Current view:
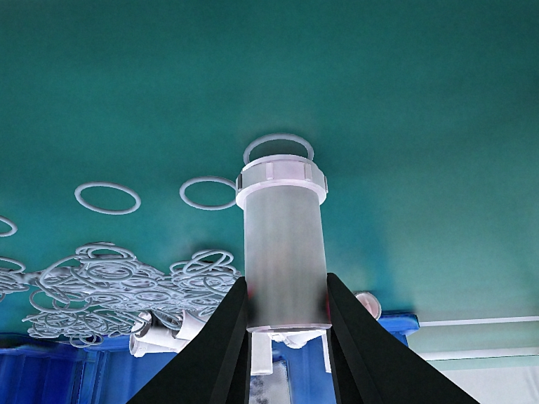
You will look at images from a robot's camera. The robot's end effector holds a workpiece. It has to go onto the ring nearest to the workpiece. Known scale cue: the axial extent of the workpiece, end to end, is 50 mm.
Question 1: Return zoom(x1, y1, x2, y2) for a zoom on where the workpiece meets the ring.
zoom(140, 130, 410, 400)
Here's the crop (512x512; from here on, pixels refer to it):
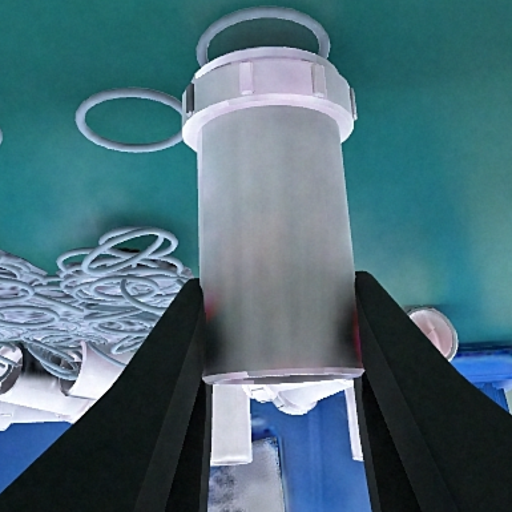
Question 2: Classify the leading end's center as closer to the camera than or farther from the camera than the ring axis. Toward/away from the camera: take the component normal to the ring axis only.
Farther
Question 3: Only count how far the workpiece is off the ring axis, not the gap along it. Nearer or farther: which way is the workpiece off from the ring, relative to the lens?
Farther
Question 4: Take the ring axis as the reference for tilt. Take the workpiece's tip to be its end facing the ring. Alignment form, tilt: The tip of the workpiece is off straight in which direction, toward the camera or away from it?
The tip is off straight by 7° toward the camera.
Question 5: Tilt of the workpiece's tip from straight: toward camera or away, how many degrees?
Toward, 7°
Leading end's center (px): (264,82)
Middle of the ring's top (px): (263,56)
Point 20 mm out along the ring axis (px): (270,153)
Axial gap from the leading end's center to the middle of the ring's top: 5 mm
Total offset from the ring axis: 2 mm
